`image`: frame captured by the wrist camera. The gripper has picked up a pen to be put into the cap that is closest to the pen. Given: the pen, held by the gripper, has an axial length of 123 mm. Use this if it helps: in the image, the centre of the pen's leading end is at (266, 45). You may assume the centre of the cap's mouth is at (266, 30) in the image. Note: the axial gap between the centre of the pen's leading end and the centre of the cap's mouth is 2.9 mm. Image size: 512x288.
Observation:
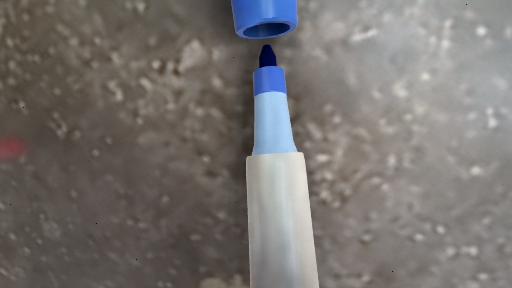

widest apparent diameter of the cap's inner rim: 48 px
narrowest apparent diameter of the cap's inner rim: 13 px
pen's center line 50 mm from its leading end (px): (282, 255)
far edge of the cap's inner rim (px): (266, 36)
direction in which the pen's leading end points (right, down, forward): [-0.07, -0.99, 0.11]
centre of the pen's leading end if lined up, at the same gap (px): (267, 43)
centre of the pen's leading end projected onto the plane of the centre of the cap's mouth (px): (265, 32)
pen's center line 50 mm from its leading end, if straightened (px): (282, 230)

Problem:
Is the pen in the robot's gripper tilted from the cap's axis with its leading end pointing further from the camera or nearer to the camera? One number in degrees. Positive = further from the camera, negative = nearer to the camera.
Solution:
+16

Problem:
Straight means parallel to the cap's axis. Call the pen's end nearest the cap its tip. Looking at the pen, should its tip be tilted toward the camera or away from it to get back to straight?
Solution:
toward

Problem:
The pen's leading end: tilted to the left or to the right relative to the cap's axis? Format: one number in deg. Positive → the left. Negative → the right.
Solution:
-1
